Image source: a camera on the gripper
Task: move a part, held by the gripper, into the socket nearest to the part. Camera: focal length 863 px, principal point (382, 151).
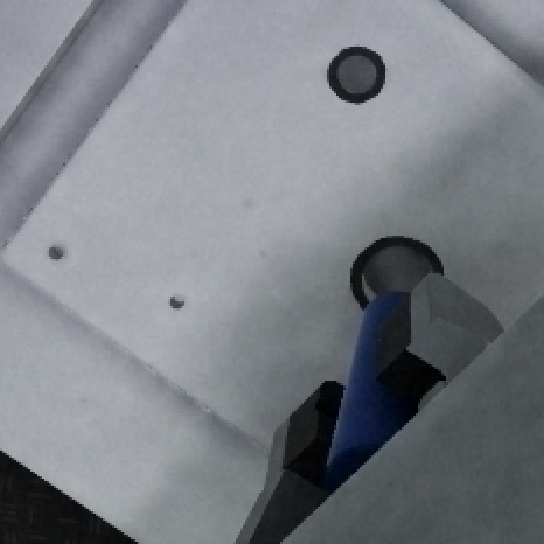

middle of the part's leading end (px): (399, 324)
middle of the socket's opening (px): (398, 280)
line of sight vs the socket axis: 22°
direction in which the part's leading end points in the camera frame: [0.10, -0.33, 0.94]
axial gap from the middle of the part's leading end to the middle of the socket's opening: 0.024 m
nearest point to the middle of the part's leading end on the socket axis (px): (399, 324)
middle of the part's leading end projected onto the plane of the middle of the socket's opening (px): (398, 281)
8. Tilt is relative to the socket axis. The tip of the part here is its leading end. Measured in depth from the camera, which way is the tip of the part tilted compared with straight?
Toward the camera
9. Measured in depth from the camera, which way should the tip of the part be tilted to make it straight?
Away from the camera
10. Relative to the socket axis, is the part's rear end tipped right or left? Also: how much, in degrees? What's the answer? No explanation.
left, 5°
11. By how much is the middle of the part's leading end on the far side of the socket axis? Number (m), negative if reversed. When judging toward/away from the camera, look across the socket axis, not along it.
0.000
